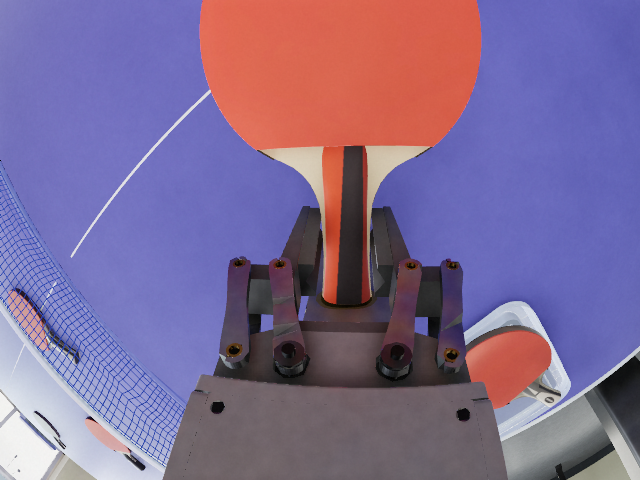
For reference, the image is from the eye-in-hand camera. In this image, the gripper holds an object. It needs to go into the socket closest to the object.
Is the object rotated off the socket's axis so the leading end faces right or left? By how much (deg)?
Left, 1°
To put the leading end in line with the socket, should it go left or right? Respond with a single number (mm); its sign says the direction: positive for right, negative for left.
-0.3
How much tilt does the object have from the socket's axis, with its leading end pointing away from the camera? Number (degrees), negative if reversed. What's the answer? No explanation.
6
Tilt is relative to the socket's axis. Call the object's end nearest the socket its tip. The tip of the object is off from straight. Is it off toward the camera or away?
away
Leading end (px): [346, 294]
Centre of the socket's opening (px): [346, 297]
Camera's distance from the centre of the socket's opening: 21.9 cm
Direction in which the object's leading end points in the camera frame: [0.05, 0.89, 0.46]
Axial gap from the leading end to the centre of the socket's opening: 2.2 mm
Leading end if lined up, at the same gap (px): [346, 294]
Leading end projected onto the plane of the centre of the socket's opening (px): [347, 297]
